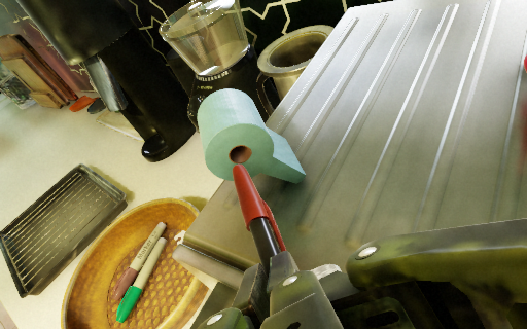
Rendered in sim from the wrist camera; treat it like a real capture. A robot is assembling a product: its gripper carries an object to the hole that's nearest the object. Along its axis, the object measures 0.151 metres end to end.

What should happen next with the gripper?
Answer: Swing the object's back end 4 degrees toward the camera, pivoting on its leading end. Move the object 3.4 mm right and 1.6 mm away from the camera. Then guide it straight in.
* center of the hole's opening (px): (240, 154)
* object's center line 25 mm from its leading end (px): (251, 204)
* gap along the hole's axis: 12.8 mm
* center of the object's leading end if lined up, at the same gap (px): (245, 168)
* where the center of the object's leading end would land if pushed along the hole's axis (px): (233, 154)
